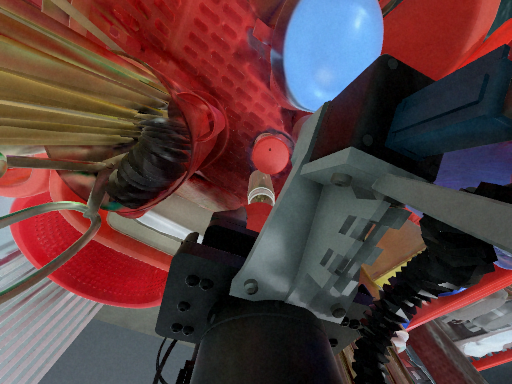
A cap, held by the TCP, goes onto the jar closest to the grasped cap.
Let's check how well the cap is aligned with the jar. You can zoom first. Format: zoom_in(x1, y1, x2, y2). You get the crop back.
zoom_in(210, 150, 310, 250)
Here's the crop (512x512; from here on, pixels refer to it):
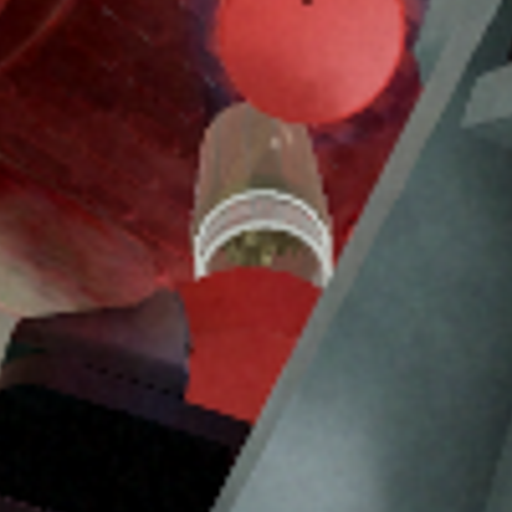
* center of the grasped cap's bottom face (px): (256, 340)
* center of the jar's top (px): (264, 283)
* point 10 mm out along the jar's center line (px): (265, 303)
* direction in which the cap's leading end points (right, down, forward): [0.10, -0.59, 0.80]
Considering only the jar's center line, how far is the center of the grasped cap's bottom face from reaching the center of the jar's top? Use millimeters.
Unclear at this size: roughly 13 to 34 mm. A closer look would settle it.
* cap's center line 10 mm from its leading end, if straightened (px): (257, 367)
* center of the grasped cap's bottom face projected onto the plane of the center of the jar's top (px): (254, 280)
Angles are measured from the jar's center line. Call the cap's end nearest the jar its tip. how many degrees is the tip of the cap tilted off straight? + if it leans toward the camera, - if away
+11°
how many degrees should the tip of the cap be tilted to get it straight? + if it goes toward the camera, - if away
-11°
